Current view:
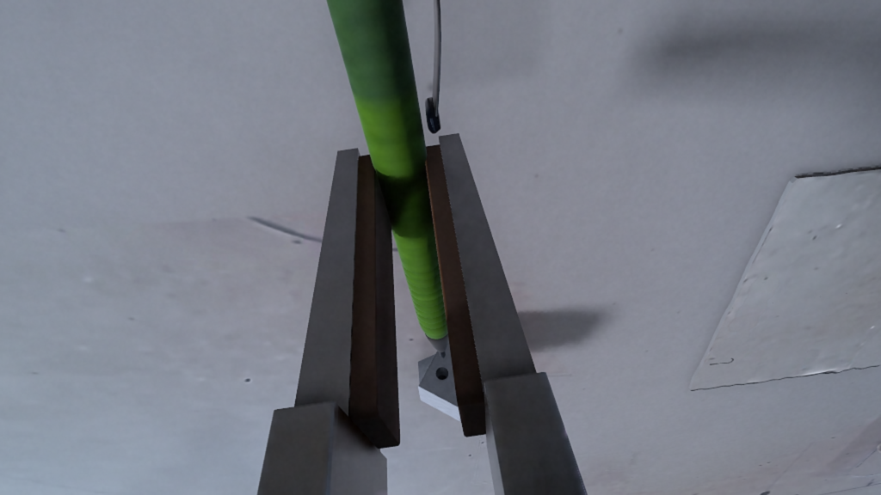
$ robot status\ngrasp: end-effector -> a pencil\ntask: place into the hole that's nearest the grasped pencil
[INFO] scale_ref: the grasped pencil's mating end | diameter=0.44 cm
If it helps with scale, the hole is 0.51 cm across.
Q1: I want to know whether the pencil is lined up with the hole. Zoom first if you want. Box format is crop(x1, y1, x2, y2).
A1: crop(390, 330, 490, 430)
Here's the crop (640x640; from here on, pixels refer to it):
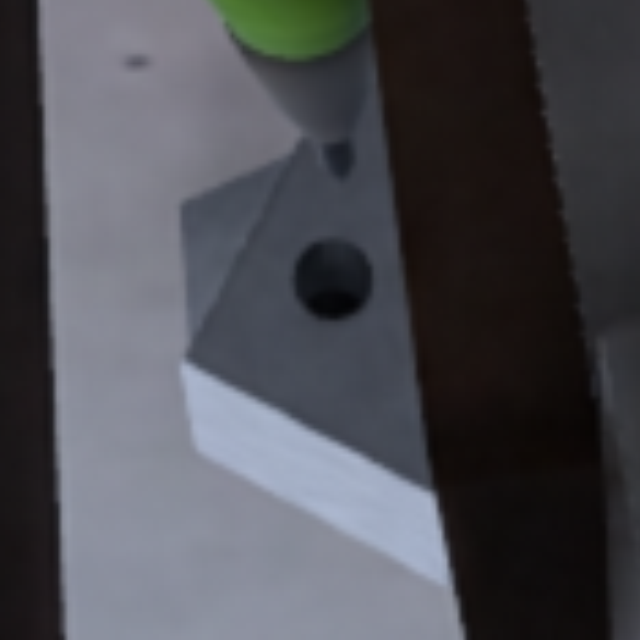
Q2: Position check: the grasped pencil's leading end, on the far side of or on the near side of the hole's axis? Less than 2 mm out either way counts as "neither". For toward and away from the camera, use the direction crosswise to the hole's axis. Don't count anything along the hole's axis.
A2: Near side
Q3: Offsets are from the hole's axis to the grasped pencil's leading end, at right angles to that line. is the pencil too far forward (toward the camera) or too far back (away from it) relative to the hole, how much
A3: too far forward, 2 mm
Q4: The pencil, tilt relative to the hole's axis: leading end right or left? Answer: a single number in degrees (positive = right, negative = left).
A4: 5
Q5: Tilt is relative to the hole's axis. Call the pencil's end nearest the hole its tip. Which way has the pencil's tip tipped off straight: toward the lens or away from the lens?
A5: Toward the lens, by 4°.
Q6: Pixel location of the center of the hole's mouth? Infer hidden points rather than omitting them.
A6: (332, 279)
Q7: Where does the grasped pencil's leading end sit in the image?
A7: (342, 179)
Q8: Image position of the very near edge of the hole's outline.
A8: (333, 320)
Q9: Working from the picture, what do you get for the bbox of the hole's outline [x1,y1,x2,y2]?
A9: [292, 238, 372, 320]
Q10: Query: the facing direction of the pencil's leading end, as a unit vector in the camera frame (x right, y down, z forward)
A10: [0.09, 0.62, 0.78]
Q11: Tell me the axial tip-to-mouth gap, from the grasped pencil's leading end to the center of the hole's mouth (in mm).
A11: 25
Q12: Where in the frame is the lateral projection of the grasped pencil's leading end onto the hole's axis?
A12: (330, 136)
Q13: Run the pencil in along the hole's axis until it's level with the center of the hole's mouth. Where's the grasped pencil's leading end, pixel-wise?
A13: (343, 318)
